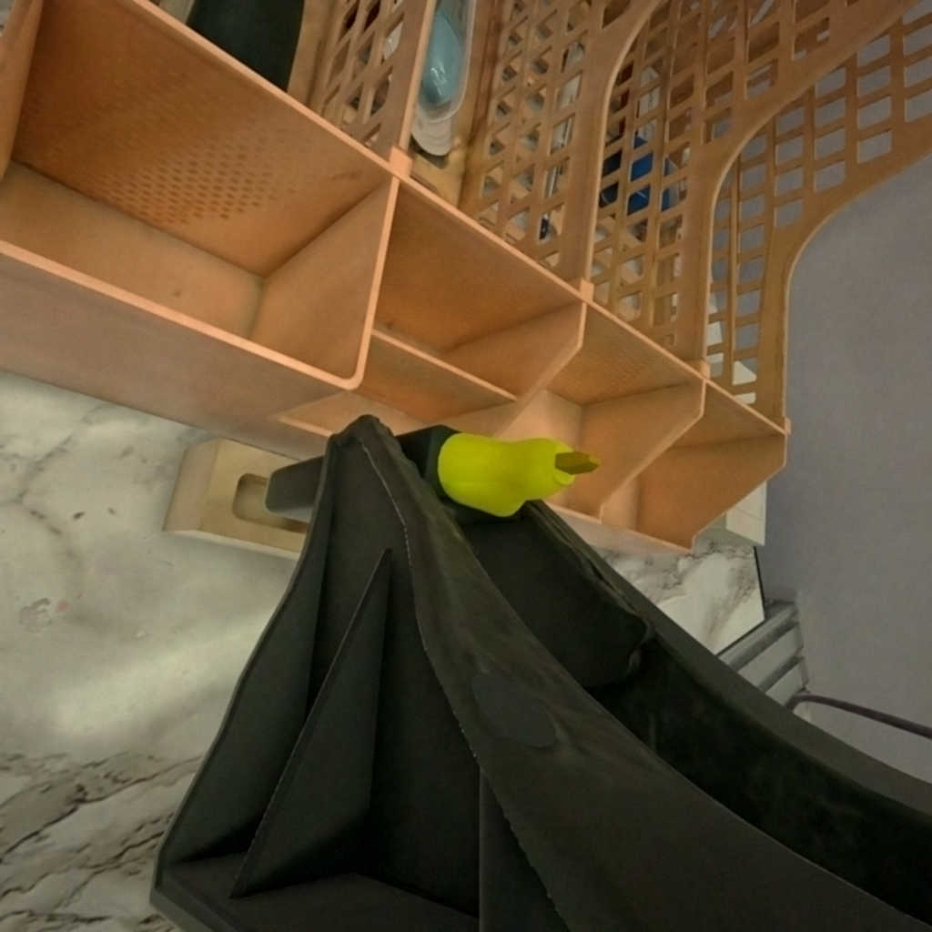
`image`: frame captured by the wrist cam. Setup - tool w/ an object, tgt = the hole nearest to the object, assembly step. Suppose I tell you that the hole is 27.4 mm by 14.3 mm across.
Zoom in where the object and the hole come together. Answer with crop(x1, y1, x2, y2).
crop(70, 240, 510, 680)
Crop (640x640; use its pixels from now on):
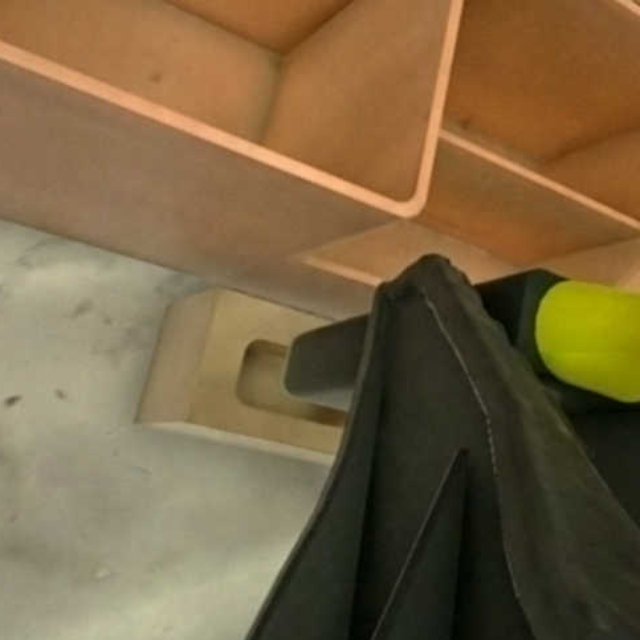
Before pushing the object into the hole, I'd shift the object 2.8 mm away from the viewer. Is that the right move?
Yes. It's already straight, so go ahead.
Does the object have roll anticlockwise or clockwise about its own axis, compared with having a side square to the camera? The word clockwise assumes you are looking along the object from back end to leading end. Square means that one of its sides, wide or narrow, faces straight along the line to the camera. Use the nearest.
clockwise
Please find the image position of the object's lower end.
(342, 378)
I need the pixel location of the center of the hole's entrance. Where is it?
(302, 384)
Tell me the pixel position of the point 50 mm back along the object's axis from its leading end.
(494, 357)
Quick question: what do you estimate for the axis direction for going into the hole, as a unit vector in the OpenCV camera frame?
[-0.65, 0.09, 0.75]
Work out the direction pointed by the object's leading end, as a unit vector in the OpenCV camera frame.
[-0.65, 0.11, 0.75]
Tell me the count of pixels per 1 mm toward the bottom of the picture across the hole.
4.7
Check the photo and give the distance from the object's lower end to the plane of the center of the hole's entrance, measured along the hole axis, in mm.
24.4 mm
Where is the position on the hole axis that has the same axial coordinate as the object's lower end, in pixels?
(355, 379)
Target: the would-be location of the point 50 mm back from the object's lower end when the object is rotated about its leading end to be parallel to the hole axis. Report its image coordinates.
(495, 362)
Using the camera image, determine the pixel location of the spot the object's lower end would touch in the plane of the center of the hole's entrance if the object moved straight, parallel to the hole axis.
(289, 384)
